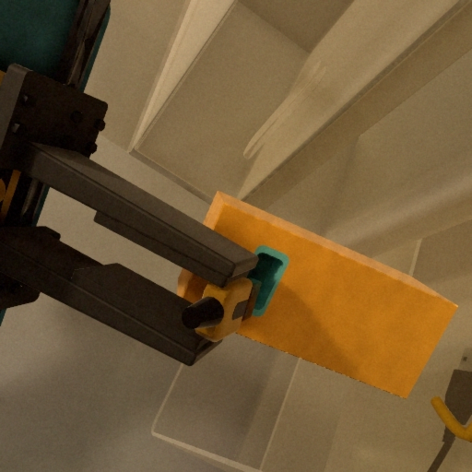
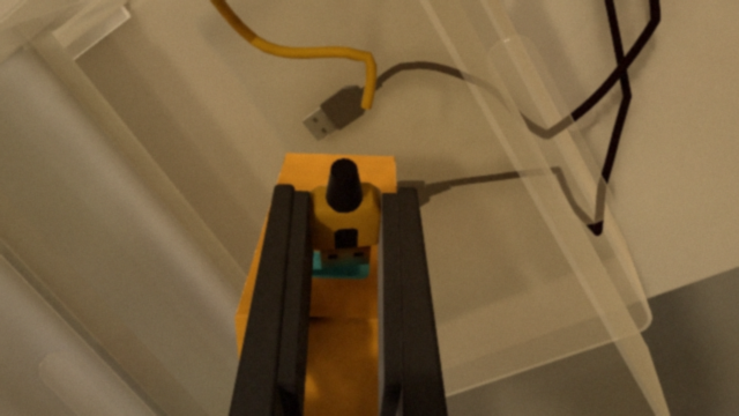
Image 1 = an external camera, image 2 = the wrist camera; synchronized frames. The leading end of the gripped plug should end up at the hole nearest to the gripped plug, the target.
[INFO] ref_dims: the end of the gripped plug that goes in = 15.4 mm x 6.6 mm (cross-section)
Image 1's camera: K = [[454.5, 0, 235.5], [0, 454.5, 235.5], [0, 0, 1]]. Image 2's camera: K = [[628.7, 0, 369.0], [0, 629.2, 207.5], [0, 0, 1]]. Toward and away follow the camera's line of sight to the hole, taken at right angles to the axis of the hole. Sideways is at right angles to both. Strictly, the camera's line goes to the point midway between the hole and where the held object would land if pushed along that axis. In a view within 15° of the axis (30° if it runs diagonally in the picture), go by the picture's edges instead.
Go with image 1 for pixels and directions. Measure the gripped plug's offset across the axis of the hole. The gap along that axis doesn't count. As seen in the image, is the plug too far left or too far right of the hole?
Too far left

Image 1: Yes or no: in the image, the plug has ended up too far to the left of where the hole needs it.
Yes

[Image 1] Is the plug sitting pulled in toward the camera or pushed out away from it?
Pushed out away from the camera, 2 mm.

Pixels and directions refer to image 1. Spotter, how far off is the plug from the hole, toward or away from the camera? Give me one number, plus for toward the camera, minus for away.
-2 mm

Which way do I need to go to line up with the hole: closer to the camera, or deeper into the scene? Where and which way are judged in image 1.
Closer to the camera.

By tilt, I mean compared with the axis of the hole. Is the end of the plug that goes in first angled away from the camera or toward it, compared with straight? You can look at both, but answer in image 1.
away

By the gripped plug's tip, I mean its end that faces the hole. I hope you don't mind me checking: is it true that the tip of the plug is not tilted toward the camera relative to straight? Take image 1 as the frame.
Yes

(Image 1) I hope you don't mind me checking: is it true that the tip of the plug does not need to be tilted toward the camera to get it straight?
No

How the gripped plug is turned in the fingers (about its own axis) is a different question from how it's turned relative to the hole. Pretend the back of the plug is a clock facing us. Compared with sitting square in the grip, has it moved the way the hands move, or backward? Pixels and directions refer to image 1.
It has moved backward, 7°.

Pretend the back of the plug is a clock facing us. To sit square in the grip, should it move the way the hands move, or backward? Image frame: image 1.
It should move the way the hands move, 7°.

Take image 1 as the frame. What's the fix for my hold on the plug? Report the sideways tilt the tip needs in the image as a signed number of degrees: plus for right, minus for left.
-21°

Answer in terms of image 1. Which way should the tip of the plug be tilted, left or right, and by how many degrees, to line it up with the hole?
Left, 21 degrees

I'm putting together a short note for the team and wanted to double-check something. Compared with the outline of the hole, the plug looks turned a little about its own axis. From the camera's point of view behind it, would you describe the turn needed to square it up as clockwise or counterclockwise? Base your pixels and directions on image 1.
Clockwise
